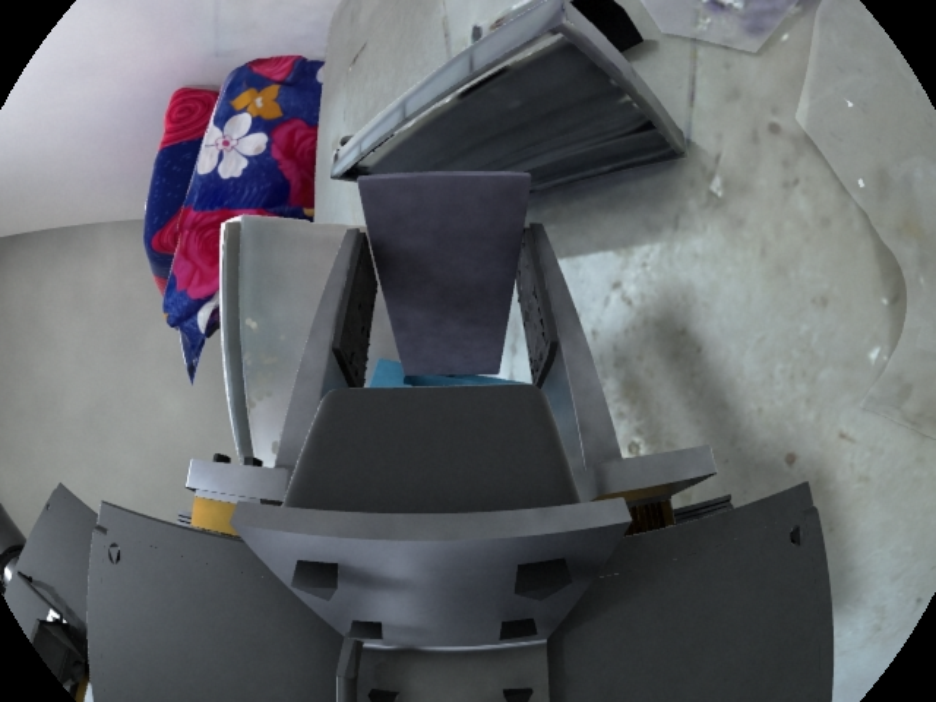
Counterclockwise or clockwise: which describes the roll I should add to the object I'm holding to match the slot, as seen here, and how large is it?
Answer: Clockwise, 11.7°.
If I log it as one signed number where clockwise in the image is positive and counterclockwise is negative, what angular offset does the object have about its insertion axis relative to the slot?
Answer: -11.7°
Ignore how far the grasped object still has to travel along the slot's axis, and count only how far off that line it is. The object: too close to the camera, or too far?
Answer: Too far
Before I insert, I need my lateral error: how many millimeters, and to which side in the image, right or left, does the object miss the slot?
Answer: 1.7 mm, left
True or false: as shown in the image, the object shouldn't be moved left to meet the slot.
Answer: True
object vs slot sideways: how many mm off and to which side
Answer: 1.7 mm, left
